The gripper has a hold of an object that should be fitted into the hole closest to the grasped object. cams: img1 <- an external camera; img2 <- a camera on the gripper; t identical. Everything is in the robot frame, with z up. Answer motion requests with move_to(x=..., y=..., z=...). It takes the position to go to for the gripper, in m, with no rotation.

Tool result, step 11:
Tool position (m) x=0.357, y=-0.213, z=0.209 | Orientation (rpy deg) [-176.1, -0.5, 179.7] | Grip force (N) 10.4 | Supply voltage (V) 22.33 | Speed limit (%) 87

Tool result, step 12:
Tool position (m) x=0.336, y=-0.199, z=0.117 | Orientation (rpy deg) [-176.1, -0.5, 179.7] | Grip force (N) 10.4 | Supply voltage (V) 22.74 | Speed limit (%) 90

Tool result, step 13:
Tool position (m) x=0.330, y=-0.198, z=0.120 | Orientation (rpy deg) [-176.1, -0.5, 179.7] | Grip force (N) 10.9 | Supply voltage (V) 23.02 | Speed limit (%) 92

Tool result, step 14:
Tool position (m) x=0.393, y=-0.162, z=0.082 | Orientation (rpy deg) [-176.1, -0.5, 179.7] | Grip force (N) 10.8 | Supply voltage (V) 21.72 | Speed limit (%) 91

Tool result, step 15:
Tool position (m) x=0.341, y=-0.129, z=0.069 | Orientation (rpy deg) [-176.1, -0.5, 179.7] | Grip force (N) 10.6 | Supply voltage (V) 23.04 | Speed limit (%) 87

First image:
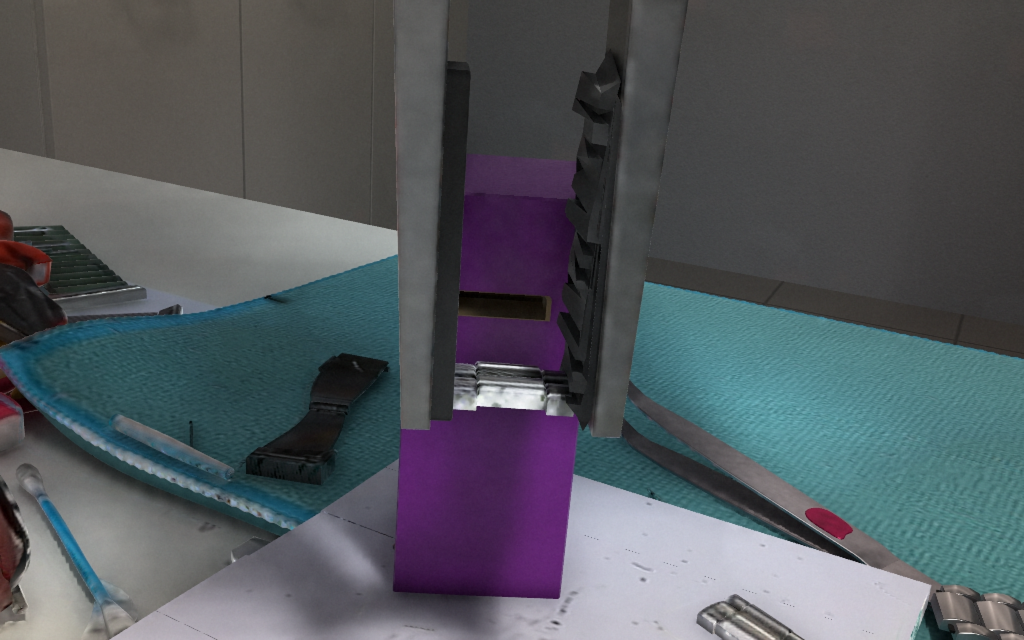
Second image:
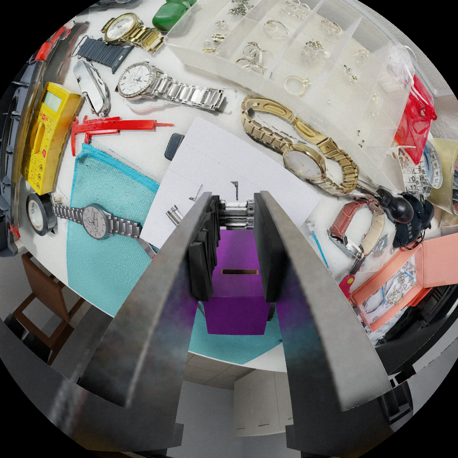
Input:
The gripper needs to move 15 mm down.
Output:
move_to(x=0.341, y=-0.129, z=0.054)
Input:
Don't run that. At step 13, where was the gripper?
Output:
x=0.330, y=-0.198, z=0.120
